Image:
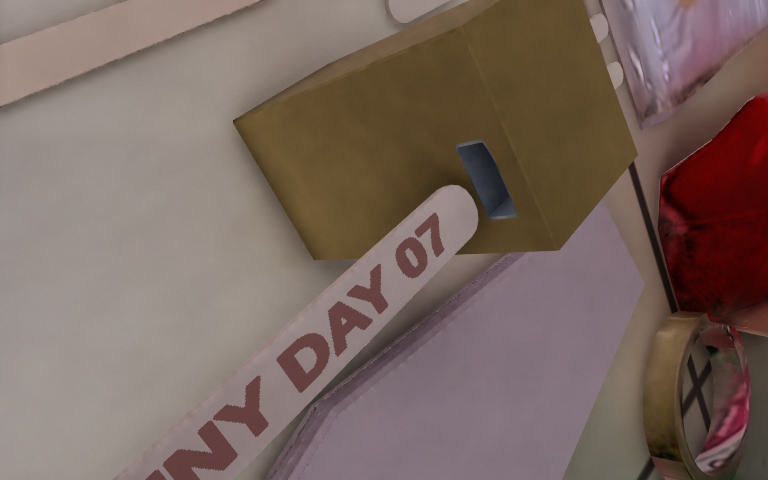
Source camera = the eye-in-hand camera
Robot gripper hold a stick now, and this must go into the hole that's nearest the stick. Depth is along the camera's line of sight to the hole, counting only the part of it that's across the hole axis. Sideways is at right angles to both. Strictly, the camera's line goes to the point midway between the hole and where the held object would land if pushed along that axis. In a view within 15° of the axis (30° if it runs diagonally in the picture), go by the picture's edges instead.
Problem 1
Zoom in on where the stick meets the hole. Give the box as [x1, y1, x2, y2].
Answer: [310, 60, 540, 290]
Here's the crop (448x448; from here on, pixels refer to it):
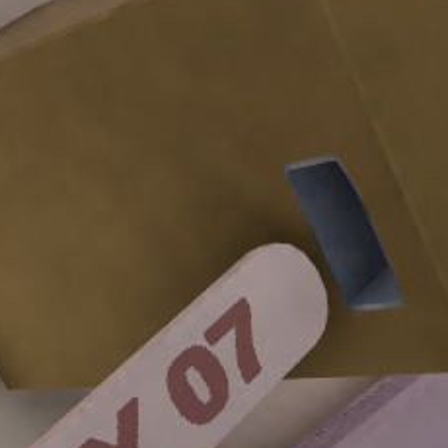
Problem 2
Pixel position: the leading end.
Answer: (310,271)
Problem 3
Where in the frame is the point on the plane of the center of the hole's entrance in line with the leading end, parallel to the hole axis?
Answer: (325,256)
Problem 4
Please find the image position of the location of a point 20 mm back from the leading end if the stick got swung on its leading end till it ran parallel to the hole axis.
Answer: (173,401)
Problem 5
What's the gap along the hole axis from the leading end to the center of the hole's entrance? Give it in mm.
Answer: 2.6 mm
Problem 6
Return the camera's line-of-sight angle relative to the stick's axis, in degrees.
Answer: 47.8 degrees
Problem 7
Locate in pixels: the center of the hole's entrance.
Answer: (345,235)
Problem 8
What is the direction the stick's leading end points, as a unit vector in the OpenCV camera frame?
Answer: [0.62, -0.55, 0.56]
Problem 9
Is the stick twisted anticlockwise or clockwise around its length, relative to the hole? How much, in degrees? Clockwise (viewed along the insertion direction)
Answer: anticlockwise, 6.4 degrees
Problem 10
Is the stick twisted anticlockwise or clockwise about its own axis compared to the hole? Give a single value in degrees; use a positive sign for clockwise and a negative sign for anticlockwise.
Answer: -6.4
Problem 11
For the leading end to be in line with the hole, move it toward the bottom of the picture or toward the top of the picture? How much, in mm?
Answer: up, 0.2 mm
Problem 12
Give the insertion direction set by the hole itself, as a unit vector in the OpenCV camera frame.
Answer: [0.62, -0.55, 0.56]
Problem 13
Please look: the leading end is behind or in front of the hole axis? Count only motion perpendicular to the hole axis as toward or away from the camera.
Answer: behind
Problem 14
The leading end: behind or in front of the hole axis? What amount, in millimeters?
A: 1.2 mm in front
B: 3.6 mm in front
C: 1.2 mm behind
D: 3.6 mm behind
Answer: D
